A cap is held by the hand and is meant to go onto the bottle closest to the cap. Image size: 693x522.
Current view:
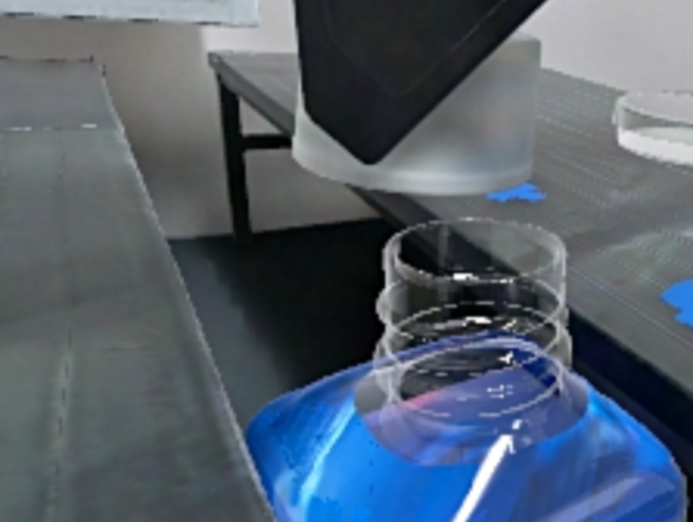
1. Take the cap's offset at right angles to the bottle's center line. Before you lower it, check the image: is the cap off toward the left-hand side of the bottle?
Yes
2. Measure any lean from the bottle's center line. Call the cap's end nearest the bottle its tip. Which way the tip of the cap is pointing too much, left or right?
It points too much to the left.
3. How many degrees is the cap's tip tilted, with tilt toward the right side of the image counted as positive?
-5°
